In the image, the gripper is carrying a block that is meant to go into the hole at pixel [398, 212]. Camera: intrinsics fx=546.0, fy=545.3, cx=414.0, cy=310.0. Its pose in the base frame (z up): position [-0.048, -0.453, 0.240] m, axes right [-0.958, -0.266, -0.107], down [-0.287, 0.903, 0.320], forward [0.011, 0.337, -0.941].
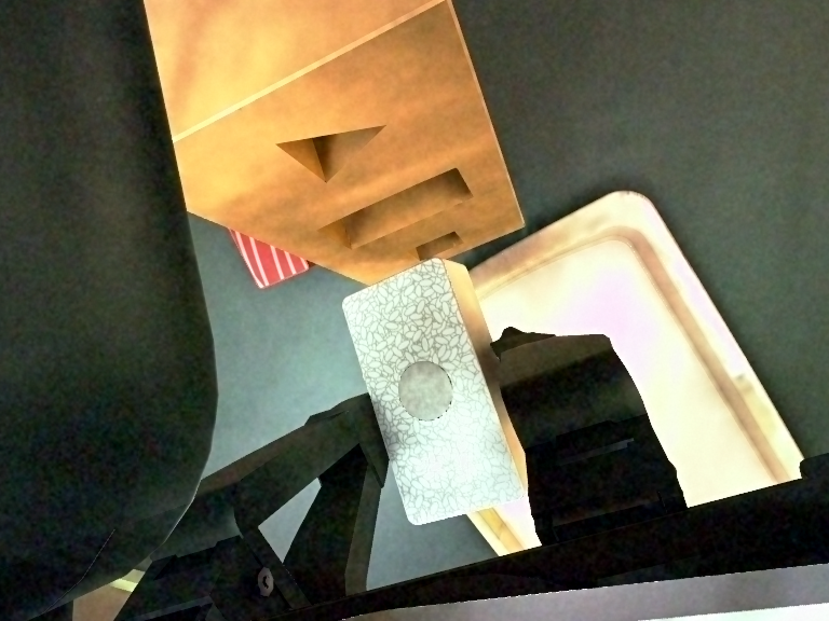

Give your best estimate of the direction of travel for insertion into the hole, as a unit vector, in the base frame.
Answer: [0.57, -0.69, -0.44]

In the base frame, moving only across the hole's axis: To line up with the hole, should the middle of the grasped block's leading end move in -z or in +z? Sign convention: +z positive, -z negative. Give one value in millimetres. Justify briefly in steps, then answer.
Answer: Move right ≈ 5.3 mm, along [-0.81, -0.55, -0.19]
Move away from the camera ≈ -15.7 mm, along [-0.11, 0.47, -0.88]
z: 5.3 × -0.19 + -15.7 × -0.88 = 12.8 mm
So: 12.8

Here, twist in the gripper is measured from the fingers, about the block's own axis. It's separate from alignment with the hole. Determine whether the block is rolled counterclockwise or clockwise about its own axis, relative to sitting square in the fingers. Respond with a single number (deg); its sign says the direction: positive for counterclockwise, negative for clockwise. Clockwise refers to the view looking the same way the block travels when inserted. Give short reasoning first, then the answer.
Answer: Across its leading end, its midline runs from [356, 300] to [451, 257]
Square in the fingers, that would run from [353, 299] to [454, 258]
So it's rolled about 9° counterclockwise
So: 9

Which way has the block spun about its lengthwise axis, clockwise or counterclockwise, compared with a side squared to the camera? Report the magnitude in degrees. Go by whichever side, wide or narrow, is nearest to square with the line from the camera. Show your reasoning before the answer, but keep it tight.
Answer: Across its leading end, its midline runs from [356, 300] to [451, 257]
Square to the camera, that would run from [349, 297] to [455, 261]
So it's rolled about 23° counterclockwise
So: 23 degrees counterclockwise

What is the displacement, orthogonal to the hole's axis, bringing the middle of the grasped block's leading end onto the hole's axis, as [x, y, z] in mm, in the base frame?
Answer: [-2.6, -10.3, 12.7]

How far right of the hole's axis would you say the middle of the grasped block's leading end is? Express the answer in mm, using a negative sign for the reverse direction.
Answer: -5.3

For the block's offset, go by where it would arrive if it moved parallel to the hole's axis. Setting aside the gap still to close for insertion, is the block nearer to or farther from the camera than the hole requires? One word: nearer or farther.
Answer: farther

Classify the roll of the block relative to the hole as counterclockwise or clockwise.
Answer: counterclockwise

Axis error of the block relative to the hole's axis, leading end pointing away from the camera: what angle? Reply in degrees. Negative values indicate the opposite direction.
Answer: -1

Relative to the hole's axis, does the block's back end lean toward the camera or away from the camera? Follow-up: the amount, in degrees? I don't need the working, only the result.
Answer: 1 degree away

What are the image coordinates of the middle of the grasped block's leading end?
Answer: [402, 279]

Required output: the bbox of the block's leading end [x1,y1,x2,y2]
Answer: [340, 253, 462, 301]

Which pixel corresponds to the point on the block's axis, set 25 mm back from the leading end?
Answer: [428, 355]

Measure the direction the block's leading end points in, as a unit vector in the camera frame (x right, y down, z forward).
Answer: [-0.31, -0.93, 0.18]

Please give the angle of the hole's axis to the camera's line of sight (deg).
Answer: 69

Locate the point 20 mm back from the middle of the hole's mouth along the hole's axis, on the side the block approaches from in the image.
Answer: [420, 276]

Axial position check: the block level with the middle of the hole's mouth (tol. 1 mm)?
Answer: no

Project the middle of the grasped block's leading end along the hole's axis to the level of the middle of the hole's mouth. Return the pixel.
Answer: [387, 235]

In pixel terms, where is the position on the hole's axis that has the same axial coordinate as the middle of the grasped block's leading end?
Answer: [414, 260]
